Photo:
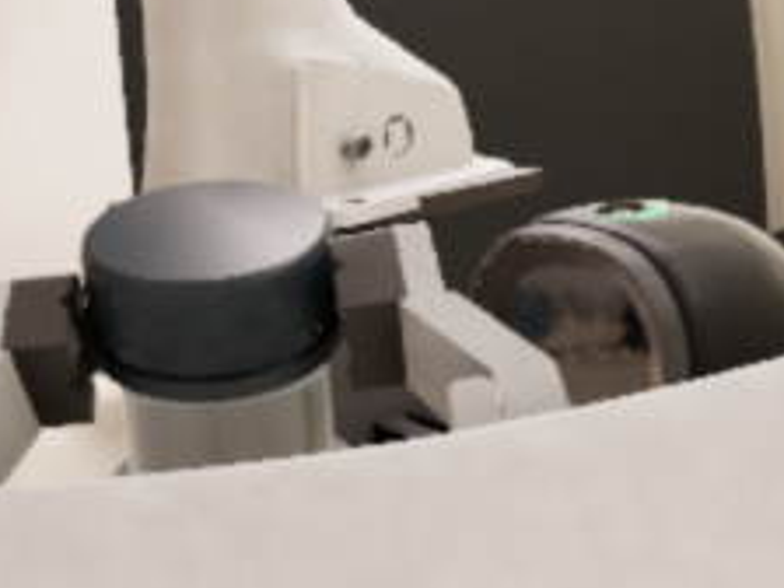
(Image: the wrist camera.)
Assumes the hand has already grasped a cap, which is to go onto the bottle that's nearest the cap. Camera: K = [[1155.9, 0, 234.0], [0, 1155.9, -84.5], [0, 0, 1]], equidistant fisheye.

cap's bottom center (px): [217, 335]
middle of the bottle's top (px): [223, 372]
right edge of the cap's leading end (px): [341, 320]
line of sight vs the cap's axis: 60.2°
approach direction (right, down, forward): [0.10, 0.99, -0.10]
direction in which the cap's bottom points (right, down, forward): [0.09, 0.98, 0.16]
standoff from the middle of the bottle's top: 6.4 mm
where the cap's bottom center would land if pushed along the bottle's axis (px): [221, 373]

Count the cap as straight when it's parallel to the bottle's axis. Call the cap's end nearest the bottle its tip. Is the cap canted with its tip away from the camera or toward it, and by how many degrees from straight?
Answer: Tip away from the camera, 14.9°

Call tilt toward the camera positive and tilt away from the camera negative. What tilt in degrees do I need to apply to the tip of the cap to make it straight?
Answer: +14.9°
